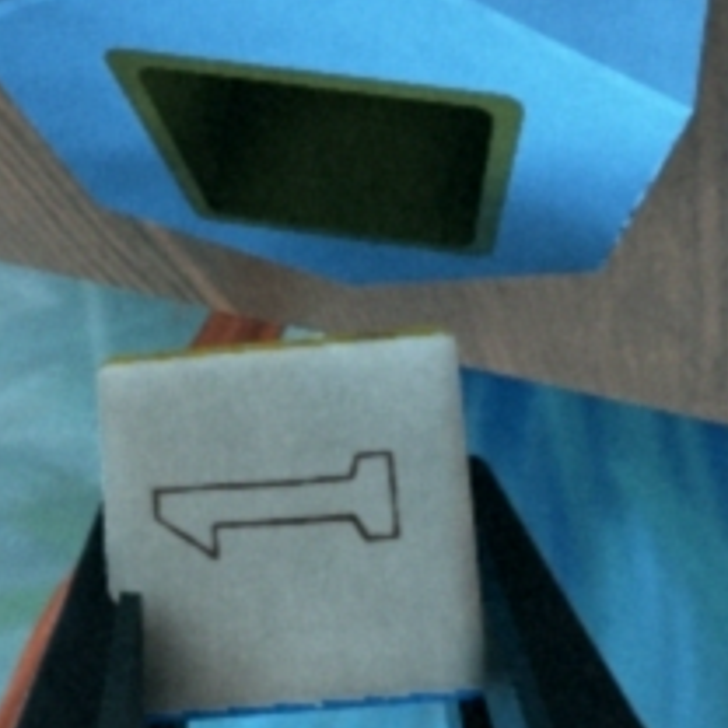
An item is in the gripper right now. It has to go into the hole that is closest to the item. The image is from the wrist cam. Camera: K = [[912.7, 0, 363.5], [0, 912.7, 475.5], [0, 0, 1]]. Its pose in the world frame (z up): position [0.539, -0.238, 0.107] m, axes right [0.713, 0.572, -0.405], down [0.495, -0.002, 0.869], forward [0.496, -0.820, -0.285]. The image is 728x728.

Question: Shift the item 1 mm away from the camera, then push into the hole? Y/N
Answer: No. That move goes the wrong way. Tilt the item's tail end 14° left, pivoting on its leading end. Move the item 1 mm towards the camera. Then slide it straight in.

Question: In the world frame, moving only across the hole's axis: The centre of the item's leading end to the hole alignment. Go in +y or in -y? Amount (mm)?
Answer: +y, 1 mm

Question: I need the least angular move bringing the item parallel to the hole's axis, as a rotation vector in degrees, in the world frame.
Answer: [7, -12, -2]

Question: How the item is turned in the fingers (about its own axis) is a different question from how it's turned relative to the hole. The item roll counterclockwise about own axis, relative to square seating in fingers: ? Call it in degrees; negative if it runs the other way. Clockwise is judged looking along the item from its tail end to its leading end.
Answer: 7

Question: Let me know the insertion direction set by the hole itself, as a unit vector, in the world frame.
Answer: [-0.32, 0.00, -0.95]

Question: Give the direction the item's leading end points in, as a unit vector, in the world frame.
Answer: [-0.50, -0.12, -0.85]

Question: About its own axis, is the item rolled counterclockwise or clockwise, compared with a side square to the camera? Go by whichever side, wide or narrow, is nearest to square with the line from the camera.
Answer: Counterclockwise
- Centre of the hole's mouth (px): (328, 171)
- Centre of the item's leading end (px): (293, 375)
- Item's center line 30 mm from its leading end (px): (317, 682)
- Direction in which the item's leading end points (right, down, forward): [-0.08, -0.99, 0.09]
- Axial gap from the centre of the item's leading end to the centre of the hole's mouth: 21 mm
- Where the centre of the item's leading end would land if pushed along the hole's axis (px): (328, 174)
